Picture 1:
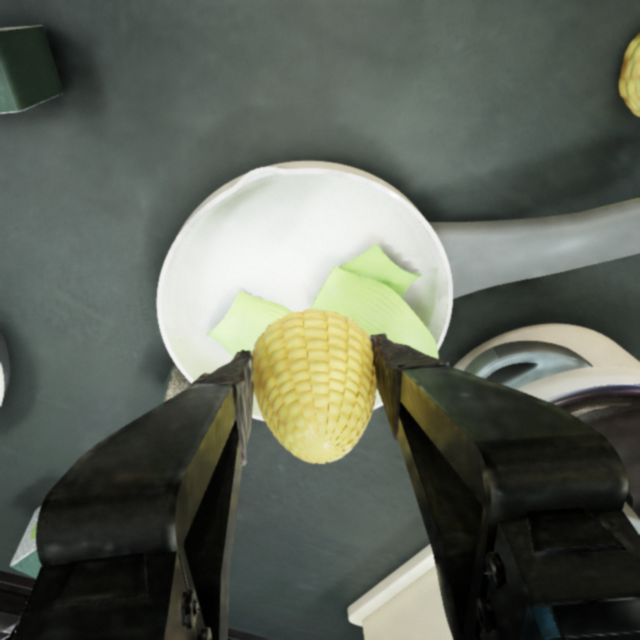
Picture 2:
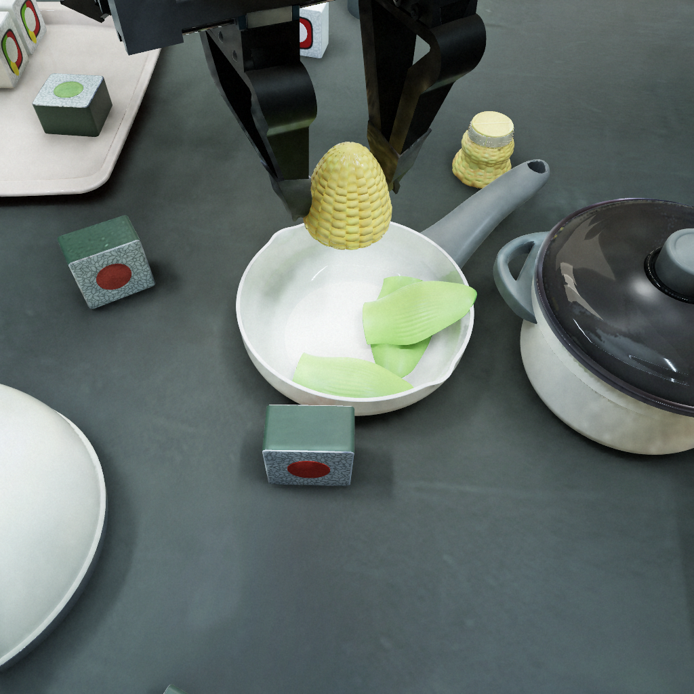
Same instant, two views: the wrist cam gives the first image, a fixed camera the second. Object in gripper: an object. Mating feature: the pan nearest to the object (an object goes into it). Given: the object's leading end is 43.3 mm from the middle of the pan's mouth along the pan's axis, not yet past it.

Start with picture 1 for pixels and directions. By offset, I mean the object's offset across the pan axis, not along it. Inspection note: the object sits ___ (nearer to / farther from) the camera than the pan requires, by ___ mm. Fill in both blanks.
Nearer to, 11.5 mm
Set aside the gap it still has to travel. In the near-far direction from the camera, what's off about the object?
It's too near the camera.
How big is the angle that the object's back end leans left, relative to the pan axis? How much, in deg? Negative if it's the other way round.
0
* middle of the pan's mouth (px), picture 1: [307, 317]
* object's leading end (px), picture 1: [313, 359]
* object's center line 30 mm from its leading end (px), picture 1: [320, 428]
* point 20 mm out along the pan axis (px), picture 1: [309, 346]
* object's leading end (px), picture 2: [346, 219]
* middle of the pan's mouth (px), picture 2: [354, 299]
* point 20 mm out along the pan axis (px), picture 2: [356, 272]
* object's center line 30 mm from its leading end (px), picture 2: [348, 164]
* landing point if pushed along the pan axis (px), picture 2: [344, 283]
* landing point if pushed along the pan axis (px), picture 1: [306, 291]
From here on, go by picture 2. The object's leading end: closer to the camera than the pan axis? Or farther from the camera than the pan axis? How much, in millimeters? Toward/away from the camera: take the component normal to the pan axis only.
farther, 10.2 mm
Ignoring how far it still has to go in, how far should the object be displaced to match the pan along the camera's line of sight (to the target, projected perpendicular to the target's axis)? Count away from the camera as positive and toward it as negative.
-10.2 mm
